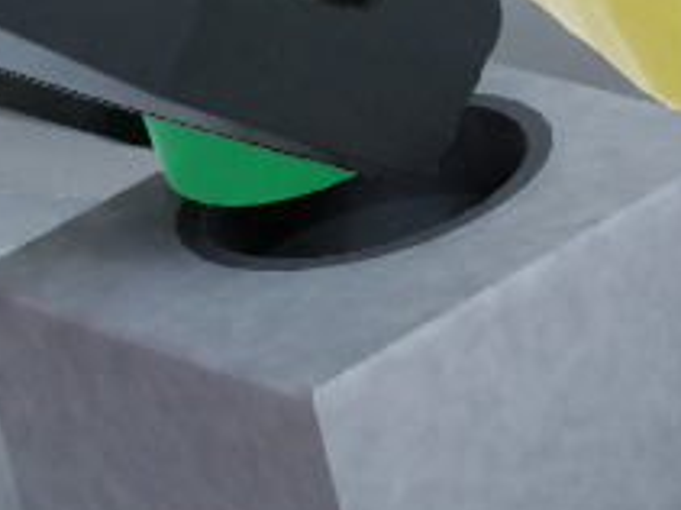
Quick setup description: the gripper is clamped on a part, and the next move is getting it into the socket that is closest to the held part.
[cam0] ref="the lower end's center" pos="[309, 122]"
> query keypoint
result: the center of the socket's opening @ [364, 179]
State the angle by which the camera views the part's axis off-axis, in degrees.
63 degrees
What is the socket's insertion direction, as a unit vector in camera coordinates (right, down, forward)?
[0.21, 0.92, 0.34]
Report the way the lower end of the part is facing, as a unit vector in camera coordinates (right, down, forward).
[0.29, 0.87, 0.40]
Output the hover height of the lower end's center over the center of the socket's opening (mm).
3.7 mm
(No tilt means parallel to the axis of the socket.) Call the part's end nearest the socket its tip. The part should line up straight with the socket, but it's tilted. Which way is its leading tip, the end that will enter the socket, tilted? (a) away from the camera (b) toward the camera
a
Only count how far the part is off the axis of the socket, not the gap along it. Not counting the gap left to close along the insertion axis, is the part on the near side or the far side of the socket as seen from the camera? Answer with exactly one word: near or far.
far
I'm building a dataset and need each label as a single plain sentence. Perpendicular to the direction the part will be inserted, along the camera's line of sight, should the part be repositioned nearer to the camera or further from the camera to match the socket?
It should be repositioned nearer to the camera.
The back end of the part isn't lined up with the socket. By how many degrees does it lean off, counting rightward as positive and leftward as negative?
-5°
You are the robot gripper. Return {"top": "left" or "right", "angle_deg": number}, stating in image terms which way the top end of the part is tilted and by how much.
{"top": "left", "angle_deg": 5}
